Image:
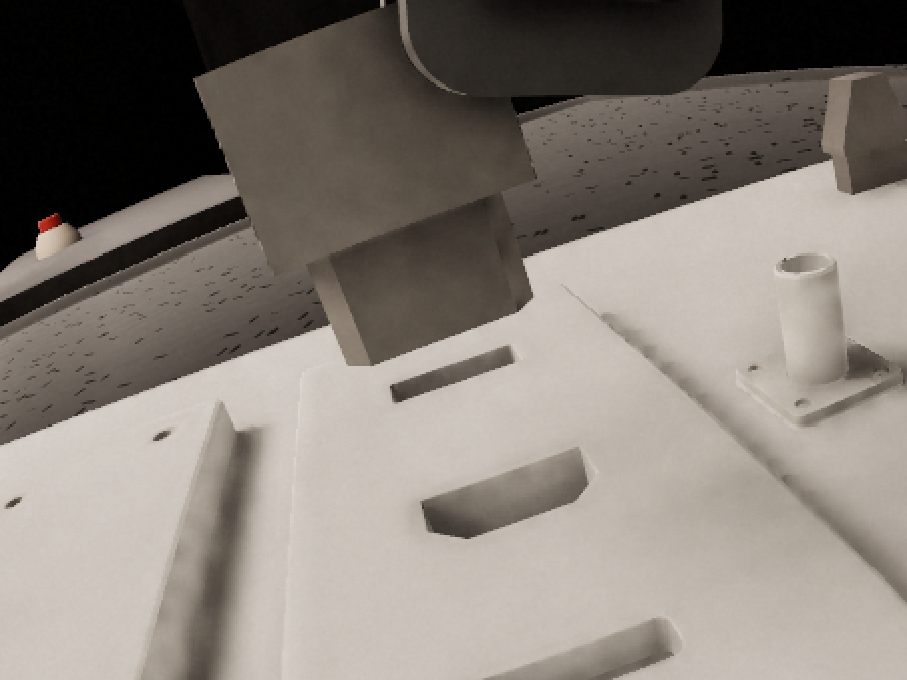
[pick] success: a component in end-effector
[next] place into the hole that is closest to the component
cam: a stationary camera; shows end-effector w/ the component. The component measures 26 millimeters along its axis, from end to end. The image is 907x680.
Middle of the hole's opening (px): (510, 495)
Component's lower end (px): (437, 324)
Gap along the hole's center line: 22.6 mm
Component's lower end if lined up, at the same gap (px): (447, 296)
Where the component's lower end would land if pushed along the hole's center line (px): (506, 535)
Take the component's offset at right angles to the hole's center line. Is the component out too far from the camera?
No
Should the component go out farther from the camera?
Yes
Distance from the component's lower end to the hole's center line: 7.1 mm
